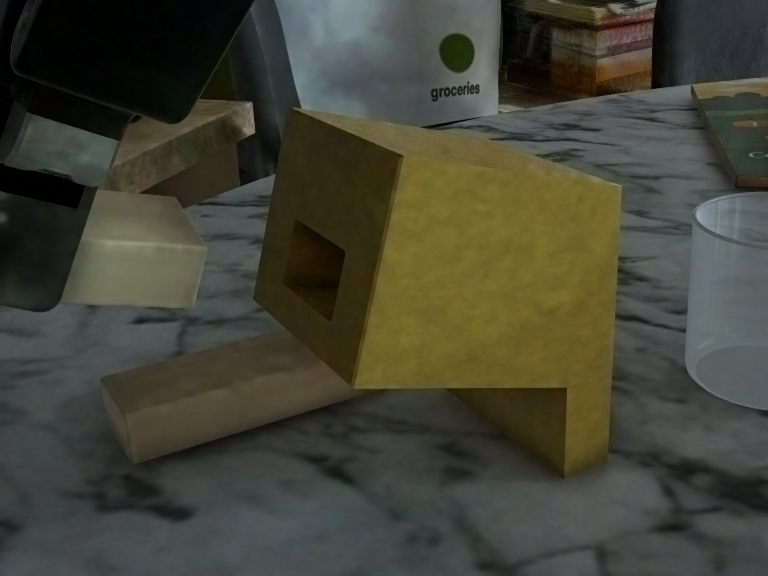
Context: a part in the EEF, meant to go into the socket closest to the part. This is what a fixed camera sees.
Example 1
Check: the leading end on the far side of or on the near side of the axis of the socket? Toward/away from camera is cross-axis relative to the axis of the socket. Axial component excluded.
Far side
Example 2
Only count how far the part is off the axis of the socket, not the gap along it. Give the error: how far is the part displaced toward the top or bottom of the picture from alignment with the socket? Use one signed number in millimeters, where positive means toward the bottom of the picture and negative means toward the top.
-1.9 mm
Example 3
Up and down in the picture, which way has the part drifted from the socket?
Up
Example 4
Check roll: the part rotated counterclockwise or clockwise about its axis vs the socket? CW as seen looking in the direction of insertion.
Clockwise
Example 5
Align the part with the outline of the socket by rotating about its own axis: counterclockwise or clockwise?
Counterclockwise
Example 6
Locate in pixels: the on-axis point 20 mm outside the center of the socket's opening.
(227, 262)
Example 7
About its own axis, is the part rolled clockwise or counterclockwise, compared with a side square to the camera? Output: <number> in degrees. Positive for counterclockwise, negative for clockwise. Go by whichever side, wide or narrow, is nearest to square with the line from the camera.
-26.5
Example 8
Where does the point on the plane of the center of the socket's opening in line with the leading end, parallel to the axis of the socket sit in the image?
(292, 258)
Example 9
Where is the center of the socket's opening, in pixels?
(312, 268)
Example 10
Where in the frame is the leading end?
(185, 251)
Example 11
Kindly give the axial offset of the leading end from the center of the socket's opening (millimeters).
25.5
